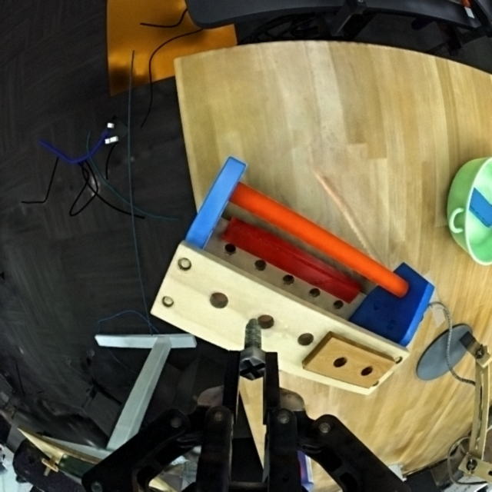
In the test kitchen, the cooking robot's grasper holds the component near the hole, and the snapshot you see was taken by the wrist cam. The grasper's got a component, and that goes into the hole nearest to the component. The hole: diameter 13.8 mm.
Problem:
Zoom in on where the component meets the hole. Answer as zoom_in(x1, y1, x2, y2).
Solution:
zoom_in(190, 290, 290, 390)
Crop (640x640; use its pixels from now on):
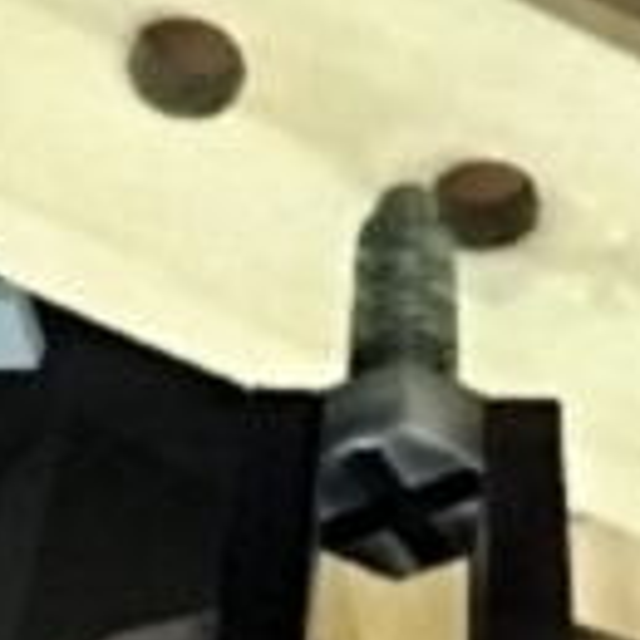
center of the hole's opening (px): (483, 206)
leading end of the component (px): (406, 207)
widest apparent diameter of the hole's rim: 113 px
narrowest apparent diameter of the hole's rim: 88 px
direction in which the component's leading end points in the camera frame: [0.04, -0.26, 0.97]
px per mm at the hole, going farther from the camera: 6.4
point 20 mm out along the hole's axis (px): (489, 310)
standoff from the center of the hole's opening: 10.8 mm
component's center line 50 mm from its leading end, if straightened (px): (403, 530)
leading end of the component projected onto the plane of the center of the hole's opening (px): (407, 154)
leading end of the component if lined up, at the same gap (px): (486, 260)

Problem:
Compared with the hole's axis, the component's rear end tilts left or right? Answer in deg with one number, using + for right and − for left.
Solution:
0

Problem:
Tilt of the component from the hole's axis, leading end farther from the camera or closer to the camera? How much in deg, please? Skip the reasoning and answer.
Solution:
farther, 5 degrees

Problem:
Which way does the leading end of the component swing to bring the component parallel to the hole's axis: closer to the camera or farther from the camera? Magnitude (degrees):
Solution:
closer, 5 degrees

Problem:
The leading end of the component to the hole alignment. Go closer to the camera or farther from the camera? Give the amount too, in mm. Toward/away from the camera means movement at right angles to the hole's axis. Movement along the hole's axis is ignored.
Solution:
farther, 8.4 mm
